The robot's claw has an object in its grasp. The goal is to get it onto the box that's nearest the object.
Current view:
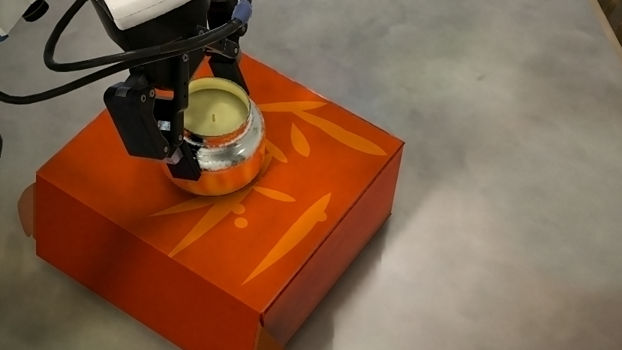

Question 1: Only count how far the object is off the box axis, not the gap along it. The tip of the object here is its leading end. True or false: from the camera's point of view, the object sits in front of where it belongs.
False

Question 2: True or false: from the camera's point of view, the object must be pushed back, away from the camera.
False

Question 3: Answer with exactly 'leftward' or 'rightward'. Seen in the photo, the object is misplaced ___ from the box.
rightward

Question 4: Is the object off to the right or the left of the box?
It's off to the right.

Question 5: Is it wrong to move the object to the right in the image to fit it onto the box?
Yes
